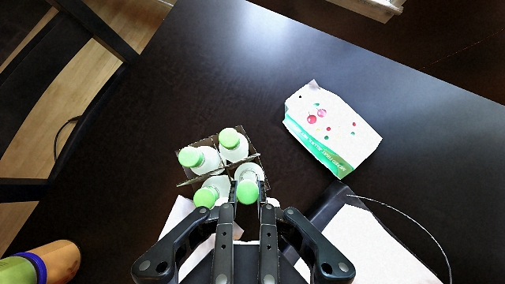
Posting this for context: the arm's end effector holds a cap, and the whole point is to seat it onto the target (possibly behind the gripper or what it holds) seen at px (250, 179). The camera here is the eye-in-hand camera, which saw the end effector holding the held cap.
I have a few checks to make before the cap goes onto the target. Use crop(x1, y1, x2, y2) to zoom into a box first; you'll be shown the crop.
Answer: crop(210, 130, 310, 230)
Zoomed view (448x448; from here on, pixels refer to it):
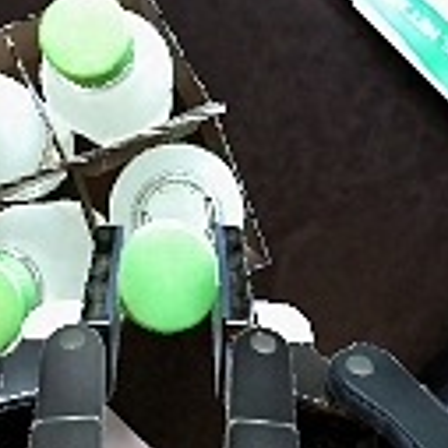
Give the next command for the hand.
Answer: Shift the cap 3.0 mm right and 12.2 mm toward the top of the picture. Then push it straight on.
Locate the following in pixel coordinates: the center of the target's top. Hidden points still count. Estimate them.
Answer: (179, 220)
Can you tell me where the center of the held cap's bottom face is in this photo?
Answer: (168, 269)
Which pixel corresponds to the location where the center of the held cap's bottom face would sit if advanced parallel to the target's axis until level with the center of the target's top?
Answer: (168, 268)
